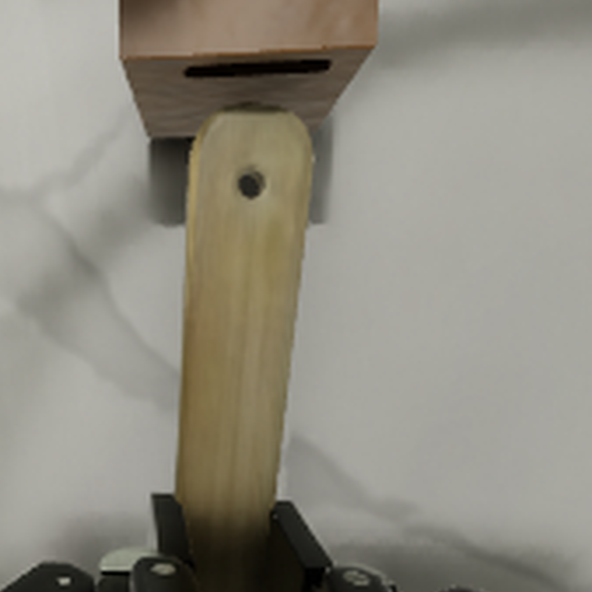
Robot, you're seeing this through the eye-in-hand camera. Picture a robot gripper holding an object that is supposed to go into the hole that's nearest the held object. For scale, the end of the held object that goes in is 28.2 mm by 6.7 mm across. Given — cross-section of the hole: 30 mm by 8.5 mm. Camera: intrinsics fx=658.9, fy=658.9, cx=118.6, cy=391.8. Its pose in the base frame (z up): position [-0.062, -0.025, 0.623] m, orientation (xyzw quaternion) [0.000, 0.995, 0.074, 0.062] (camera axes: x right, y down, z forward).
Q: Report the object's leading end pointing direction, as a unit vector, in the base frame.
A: [-0.07, -1.00, 0.01]
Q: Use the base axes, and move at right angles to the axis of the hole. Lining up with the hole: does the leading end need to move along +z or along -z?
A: +z
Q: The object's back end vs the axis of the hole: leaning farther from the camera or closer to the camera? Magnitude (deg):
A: 0 degrees
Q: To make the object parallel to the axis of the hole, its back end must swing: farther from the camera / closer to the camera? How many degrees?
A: 0 degrees
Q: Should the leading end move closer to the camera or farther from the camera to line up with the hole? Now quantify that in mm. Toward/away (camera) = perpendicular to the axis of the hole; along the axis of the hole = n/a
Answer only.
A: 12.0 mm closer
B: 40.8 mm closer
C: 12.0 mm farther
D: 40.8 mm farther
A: A
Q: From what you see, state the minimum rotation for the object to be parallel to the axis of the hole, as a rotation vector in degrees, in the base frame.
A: [0, 0, 4]
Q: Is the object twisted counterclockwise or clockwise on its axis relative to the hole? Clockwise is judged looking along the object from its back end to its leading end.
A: clockwise
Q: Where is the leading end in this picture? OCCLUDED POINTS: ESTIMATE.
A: [255, 104]
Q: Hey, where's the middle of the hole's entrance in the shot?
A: [256, 69]
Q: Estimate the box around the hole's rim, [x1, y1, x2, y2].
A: [183, 59, 331, 78]
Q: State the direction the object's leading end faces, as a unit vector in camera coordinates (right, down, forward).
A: [0.06, -0.99, -0.16]
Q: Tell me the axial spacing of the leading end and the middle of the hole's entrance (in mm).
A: 3.9
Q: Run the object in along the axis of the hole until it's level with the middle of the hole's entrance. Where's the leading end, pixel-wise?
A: [256, 86]
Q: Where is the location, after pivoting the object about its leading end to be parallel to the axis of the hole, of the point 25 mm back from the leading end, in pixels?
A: [253, 218]
